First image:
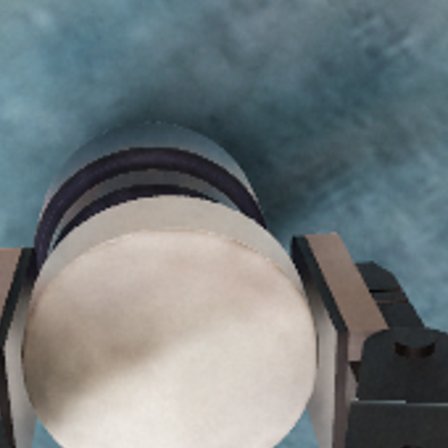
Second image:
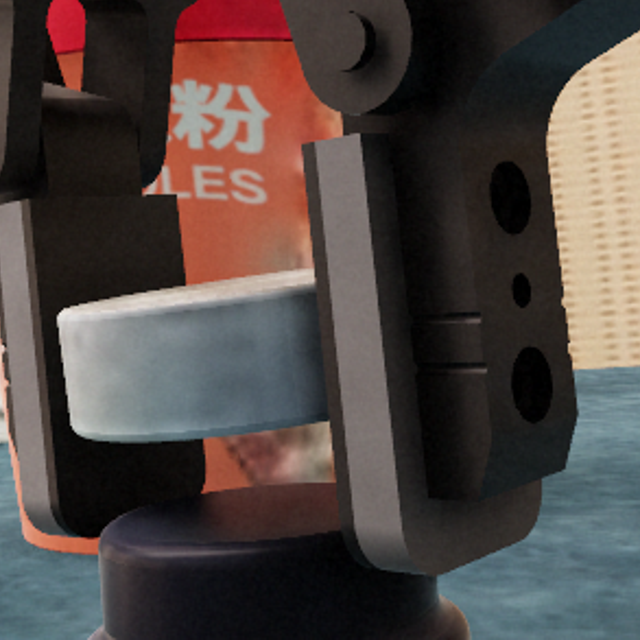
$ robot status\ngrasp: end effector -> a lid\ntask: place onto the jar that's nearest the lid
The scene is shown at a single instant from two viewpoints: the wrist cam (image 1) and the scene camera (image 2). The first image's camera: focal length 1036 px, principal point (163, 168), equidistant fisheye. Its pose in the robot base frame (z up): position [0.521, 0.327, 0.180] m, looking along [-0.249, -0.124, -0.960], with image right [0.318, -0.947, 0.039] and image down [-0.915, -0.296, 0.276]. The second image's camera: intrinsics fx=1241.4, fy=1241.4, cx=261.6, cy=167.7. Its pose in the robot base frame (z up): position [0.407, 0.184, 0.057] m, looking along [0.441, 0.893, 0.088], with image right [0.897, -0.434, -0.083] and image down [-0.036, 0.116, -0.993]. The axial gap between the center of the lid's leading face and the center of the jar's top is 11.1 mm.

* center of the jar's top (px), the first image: (155, 294)
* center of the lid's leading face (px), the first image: (168, 323)
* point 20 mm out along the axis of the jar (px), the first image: (159, 351)
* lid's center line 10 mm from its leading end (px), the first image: (170, 358)
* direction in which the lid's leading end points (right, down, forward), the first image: [-0.03, -0.34, 0.94]
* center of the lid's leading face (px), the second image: (265, 401)
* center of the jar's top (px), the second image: (263, 509)
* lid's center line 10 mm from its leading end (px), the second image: (252, 306)
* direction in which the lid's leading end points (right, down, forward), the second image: [0.14, 0.99, -0.05]
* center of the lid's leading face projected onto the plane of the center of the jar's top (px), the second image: (274, 510)
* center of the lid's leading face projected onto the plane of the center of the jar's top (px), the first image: (165, 293)
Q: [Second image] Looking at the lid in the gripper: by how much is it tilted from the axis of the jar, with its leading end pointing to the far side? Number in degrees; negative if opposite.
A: 2
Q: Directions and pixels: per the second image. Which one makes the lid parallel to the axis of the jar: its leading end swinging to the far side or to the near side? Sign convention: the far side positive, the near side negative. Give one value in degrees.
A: -2
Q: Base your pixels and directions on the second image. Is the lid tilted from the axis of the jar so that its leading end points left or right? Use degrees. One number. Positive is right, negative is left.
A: 3
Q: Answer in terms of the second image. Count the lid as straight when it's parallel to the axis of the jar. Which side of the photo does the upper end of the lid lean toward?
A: The left.
